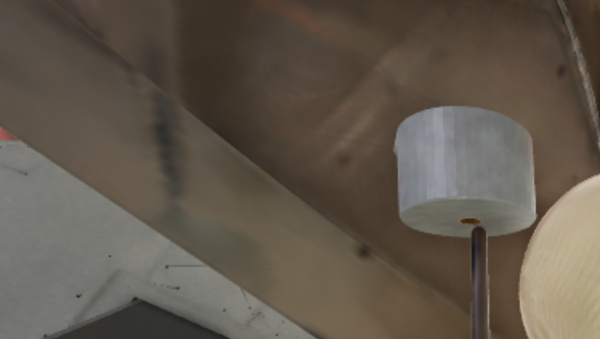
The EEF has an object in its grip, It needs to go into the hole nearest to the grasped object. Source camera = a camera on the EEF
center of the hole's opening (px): (470, 221)
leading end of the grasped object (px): (478, 226)
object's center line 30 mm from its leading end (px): (482, 320)
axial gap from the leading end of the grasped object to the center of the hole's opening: 1 mm
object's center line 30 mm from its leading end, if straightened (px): (482, 320)
